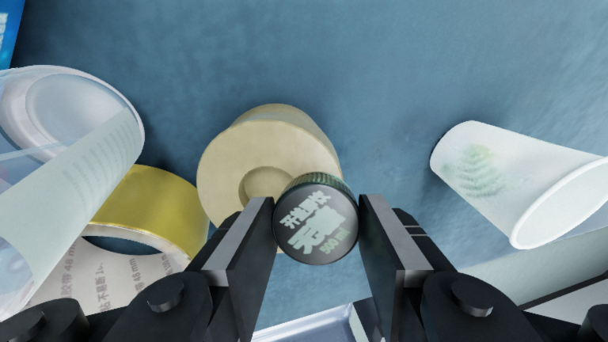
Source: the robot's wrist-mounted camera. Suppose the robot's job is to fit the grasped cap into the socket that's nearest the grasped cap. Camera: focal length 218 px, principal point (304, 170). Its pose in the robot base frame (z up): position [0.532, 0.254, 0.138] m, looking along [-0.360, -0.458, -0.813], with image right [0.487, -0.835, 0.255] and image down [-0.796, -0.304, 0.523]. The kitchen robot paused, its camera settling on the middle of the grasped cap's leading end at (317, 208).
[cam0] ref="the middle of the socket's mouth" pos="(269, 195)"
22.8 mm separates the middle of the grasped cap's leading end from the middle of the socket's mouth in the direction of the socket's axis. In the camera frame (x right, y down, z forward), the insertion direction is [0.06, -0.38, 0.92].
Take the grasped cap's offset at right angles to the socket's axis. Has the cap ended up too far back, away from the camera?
No
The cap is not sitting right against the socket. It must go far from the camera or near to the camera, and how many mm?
Far from the camera, by 13 mm.
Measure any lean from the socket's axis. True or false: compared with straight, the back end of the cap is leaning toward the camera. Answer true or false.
true
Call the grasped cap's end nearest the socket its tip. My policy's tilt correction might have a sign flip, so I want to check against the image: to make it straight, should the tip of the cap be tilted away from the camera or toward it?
The tip should be tilted toward the camera.
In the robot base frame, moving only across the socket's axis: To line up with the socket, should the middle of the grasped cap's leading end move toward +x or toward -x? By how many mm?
-x, 18 mm
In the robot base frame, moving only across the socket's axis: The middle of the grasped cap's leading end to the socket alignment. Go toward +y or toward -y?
+y
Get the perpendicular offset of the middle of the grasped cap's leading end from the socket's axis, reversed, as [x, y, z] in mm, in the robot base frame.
[-18.2, 16.6, -6.4]
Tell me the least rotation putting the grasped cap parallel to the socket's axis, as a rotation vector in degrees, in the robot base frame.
[5, -8, 3]
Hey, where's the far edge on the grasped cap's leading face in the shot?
(307, 242)
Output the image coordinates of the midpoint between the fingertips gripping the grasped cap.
(316, 229)
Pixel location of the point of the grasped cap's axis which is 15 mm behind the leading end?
(316, 226)
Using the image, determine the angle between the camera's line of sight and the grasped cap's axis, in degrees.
22°
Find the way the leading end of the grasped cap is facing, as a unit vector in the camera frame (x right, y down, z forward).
[0.07, -0.21, 0.98]
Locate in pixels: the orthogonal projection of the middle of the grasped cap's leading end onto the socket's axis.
(258, 221)
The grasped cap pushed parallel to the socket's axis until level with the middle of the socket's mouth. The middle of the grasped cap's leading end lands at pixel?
(317, 184)
